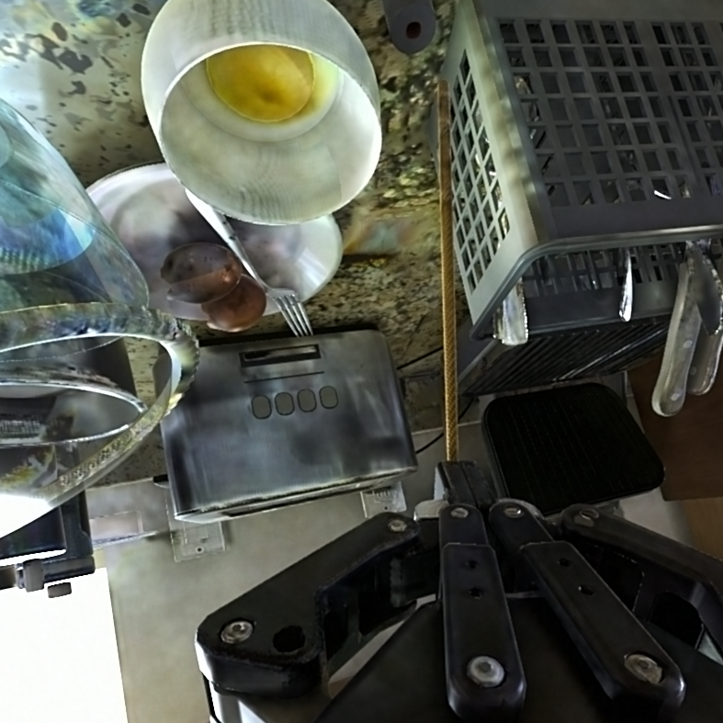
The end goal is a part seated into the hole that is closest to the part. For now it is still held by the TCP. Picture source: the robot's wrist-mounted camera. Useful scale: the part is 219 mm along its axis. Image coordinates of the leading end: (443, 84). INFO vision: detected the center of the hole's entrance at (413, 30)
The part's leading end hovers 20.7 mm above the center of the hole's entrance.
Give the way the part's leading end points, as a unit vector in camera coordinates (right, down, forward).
[-0.01, -0.99, 0.16]
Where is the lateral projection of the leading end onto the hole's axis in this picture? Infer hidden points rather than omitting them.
(424, 70)
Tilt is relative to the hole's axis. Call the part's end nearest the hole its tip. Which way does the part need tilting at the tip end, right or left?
Left
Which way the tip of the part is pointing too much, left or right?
It points too much to the right.
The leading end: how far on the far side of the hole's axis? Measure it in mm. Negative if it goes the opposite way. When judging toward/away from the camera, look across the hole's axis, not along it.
10.3
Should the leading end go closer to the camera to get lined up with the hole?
yes
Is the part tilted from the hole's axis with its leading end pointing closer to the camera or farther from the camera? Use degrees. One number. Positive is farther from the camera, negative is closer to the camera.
5
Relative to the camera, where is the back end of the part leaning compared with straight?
Toward the camera
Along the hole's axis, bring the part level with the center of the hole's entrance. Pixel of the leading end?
(433, 45)
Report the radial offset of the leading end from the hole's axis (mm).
12.2
